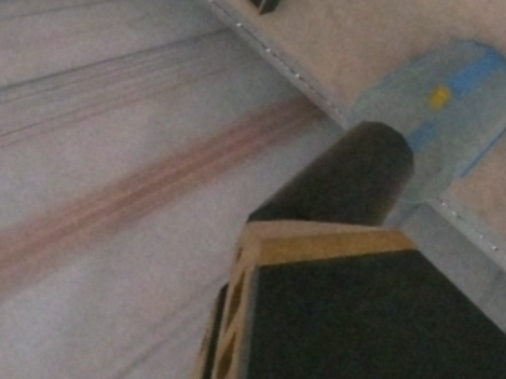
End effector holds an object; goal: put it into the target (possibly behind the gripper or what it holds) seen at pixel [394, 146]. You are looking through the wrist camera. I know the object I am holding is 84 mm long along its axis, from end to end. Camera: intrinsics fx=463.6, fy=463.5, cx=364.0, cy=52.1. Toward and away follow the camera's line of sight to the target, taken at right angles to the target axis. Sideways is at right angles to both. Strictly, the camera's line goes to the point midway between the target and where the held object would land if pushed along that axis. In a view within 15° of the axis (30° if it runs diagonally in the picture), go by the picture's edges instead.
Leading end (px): (376, 158)
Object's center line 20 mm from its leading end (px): (357, 180)
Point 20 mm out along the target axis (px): (364, 168)
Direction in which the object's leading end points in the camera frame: [0.37, -0.20, 0.91]
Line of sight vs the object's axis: 32°
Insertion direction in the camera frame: [0.59, -0.25, 0.76]
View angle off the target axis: 43°
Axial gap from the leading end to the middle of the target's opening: 5 mm
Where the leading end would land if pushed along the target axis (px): (383, 153)
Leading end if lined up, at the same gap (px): (386, 152)

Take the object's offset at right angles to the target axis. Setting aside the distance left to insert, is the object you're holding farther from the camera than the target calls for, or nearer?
Farther

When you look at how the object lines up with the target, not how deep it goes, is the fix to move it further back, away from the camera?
No

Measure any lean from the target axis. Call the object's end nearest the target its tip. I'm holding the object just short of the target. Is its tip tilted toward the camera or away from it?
Away from the camera.
